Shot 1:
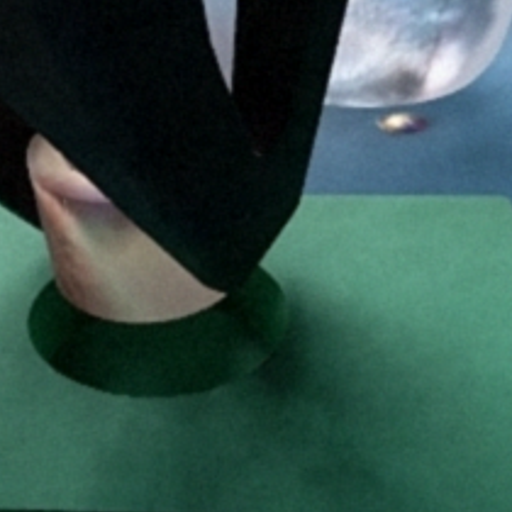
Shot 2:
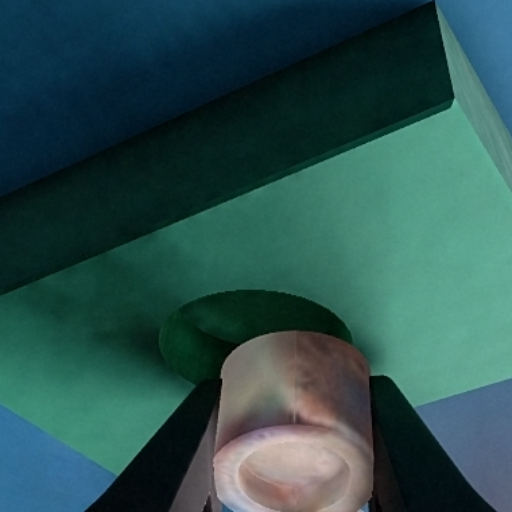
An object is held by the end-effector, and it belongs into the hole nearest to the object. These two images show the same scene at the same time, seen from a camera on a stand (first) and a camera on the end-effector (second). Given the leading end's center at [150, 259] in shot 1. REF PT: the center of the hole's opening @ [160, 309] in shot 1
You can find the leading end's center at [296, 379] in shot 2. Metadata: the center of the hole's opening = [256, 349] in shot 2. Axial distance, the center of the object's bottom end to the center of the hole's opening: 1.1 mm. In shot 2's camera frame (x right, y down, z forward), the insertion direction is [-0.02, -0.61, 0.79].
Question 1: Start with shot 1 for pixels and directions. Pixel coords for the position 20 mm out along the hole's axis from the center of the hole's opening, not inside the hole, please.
[147, 124]

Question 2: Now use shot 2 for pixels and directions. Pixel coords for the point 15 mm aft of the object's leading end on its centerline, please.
[293, 480]

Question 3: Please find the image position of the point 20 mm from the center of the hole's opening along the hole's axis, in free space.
[243, 497]

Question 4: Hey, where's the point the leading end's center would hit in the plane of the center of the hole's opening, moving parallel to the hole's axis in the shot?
[296, 372]

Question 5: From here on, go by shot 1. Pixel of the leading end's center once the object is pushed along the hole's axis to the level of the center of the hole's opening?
[151, 268]

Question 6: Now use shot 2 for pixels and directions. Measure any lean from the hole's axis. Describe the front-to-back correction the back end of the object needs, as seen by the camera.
Leaning away from the camera

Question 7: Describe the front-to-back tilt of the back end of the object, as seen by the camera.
Leaning toward the camera

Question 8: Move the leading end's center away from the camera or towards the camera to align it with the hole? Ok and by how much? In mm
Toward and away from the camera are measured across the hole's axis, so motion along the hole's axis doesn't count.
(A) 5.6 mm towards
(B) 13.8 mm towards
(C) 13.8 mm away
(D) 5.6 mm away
A

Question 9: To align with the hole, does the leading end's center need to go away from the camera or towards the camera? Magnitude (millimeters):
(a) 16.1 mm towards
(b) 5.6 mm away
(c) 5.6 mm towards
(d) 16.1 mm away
c

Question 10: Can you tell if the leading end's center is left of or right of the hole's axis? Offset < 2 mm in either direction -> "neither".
Right

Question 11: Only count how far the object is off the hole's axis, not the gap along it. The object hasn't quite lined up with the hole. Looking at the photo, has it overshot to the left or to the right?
It has overshot to the right.

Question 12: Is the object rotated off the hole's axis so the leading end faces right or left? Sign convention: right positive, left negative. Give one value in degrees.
0

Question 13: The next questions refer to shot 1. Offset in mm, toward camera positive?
-8.2 mm

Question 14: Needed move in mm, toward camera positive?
8.2 mm

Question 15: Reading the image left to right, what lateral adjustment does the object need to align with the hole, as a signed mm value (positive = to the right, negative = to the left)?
+0.6 mm

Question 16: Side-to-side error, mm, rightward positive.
-0.6 mm
